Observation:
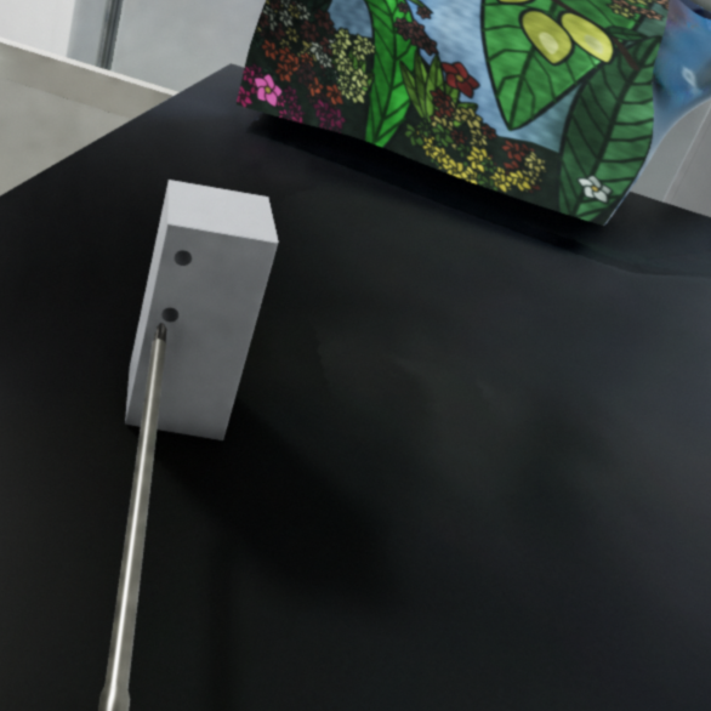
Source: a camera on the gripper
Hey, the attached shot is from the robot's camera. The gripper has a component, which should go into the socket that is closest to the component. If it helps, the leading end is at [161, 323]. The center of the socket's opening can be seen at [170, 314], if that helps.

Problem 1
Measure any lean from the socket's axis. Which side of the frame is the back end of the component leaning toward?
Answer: Left
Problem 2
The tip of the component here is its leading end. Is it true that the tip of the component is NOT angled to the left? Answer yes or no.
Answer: yes
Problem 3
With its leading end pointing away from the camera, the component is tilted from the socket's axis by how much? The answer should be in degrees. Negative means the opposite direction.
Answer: 0
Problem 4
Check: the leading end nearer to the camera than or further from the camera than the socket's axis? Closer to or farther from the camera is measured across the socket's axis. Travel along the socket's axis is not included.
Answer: nearer
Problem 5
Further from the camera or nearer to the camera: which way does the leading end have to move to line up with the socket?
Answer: further
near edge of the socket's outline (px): [170, 307]
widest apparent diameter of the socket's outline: 17 px
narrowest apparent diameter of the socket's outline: 14 px
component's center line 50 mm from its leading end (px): [149, 415]
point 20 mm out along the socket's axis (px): [169, 347]
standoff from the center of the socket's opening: 8.4 mm
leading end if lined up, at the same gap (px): [170, 327]
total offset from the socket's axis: 3.7 mm
